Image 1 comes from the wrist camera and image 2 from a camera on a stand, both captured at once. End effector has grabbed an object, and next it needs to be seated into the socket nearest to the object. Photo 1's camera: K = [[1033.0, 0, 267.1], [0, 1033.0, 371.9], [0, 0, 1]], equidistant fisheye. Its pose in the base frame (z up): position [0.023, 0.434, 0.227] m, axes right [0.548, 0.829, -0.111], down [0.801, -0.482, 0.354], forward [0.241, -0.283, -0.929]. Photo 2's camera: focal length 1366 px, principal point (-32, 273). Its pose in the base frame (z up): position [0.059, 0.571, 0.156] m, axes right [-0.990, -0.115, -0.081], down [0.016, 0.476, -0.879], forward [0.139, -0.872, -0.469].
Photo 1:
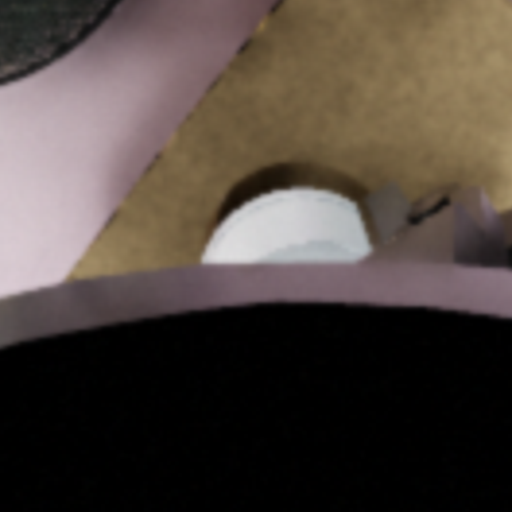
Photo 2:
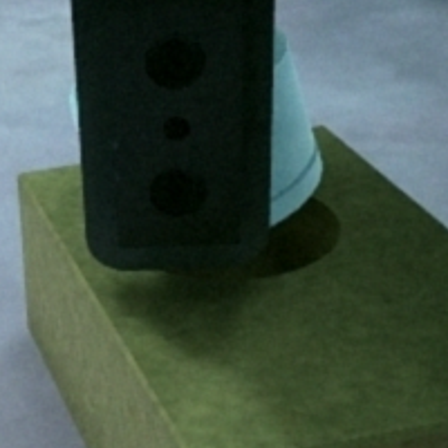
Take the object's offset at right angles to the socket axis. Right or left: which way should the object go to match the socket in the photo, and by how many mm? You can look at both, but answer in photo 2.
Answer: Right, 2 mm
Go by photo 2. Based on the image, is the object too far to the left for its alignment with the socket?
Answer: Yes
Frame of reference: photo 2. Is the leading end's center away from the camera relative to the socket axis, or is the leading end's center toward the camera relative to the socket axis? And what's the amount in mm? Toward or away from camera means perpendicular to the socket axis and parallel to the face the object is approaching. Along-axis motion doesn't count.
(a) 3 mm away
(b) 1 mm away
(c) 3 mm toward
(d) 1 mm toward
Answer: b
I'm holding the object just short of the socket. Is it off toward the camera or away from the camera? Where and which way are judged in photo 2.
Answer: It's off away from the camera.
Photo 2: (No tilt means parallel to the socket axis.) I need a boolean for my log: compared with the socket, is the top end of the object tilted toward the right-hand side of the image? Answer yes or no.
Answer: no
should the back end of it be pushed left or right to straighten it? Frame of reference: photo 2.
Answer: right
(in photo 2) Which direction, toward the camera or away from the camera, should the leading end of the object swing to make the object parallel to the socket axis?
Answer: toward
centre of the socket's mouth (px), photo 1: (299, 257)
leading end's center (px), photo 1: (297, 279)
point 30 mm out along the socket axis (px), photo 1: (280, 315)
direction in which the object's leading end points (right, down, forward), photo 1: [-0.09, -0.51, 0.86]
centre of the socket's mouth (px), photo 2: (225, 226)
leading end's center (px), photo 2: (211, 190)
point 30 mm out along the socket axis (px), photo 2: (227, 13)
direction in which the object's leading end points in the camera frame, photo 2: [0.33, 0.81, 0.48]
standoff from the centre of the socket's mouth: 5 mm
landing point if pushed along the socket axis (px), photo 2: (211, 223)
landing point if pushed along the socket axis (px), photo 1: (299, 271)
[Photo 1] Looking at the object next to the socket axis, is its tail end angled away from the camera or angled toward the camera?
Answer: away
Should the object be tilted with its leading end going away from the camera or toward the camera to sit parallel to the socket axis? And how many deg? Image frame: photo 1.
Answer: away, 6°
